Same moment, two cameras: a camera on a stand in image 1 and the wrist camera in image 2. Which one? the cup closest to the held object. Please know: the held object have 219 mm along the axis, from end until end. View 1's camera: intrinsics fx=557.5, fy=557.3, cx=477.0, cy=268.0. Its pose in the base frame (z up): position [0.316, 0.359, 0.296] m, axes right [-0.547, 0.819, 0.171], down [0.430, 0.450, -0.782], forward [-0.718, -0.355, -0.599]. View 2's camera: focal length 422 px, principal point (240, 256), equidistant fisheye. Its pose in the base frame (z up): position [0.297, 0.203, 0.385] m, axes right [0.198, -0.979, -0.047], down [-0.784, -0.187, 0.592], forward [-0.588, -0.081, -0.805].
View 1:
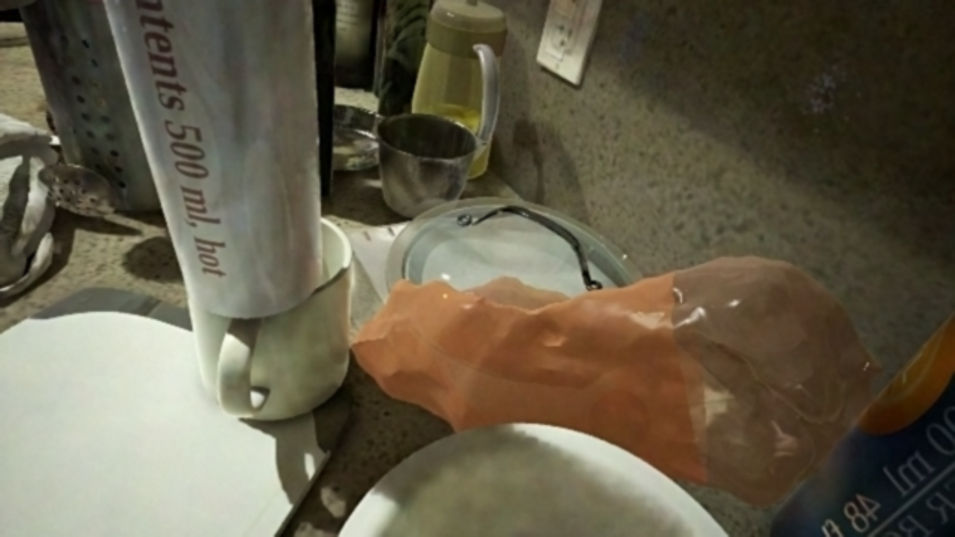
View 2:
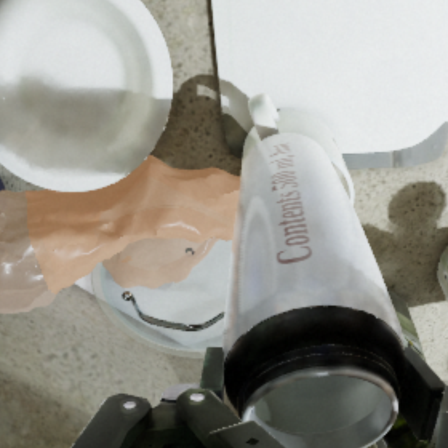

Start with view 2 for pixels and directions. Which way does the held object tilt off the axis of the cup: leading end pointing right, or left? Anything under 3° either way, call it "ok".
ok
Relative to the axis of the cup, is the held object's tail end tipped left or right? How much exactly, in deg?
Right, 0.9°
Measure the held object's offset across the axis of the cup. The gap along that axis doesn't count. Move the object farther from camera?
Yes
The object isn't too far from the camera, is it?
No, it isn't.
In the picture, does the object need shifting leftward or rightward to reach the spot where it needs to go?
It needs shifting rightward.
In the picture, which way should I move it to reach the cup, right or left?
right
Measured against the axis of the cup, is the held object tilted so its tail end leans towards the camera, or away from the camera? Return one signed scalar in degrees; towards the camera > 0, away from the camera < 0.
3.7
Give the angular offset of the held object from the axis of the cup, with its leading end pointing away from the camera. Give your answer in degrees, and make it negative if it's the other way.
3.7
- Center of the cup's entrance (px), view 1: (270, 250)
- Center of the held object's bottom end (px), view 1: (256, 272)
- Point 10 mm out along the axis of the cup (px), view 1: (269, 236)
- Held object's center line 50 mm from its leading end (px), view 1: (244, 195)
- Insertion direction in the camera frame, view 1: [-0.17, 0.78, 0.60]
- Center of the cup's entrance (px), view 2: (297, 201)
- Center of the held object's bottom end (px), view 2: (287, 176)
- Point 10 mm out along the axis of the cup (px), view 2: (298, 207)
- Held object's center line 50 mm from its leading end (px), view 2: (291, 204)
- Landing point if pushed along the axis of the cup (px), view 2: (287, 174)
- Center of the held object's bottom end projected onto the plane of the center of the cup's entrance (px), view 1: (256, 276)
